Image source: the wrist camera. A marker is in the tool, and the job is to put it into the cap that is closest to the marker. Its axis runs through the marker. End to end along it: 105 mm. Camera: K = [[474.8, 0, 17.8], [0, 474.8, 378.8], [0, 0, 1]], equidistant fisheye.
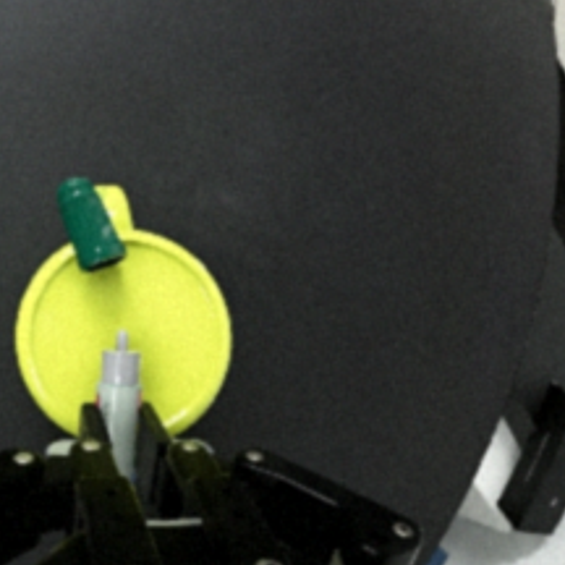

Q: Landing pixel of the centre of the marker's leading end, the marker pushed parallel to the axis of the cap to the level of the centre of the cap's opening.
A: [97, 264]
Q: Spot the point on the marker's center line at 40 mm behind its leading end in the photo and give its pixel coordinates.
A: [116, 442]
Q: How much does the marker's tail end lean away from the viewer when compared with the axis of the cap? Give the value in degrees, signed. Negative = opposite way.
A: +2
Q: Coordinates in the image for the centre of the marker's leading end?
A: [122, 330]
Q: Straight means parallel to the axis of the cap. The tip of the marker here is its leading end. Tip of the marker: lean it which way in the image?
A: Left
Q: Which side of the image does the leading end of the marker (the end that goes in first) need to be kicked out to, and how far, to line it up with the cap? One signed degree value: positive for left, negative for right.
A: 23°
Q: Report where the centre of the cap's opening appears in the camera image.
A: [104, 264]
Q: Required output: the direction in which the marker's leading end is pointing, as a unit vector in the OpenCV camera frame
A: [0.03, -0.99, -0.13]
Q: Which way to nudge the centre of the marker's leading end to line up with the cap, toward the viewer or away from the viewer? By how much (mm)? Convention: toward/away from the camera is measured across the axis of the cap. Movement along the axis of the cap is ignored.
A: Can't tell exactly from this view: somewhere between 2.0 mm away and 25.0 mm away. A closer look or another angle would help.
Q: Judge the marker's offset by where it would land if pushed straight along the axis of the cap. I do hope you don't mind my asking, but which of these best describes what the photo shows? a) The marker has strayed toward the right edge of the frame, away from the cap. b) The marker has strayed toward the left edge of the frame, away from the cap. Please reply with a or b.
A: b
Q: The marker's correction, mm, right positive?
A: 2.4 mm
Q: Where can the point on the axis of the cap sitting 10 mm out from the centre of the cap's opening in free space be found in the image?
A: [114, 290]
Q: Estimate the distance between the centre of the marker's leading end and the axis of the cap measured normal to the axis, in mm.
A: 5.0 mm
